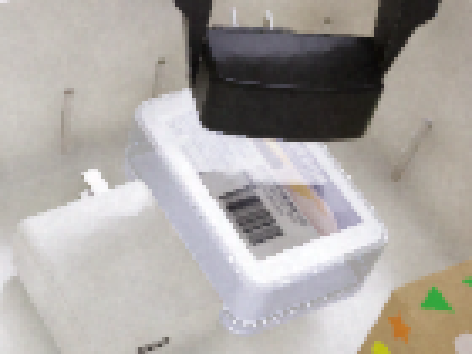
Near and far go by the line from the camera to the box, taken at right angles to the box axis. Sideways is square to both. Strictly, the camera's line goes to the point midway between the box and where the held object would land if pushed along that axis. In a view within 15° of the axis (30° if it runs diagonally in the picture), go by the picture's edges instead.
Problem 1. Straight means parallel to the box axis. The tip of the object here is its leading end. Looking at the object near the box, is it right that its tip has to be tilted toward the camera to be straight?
No

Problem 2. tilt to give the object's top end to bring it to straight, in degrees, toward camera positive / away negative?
+5.4°

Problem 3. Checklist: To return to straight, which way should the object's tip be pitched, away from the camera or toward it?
The tip should be pitched 5.4° away from the camera.
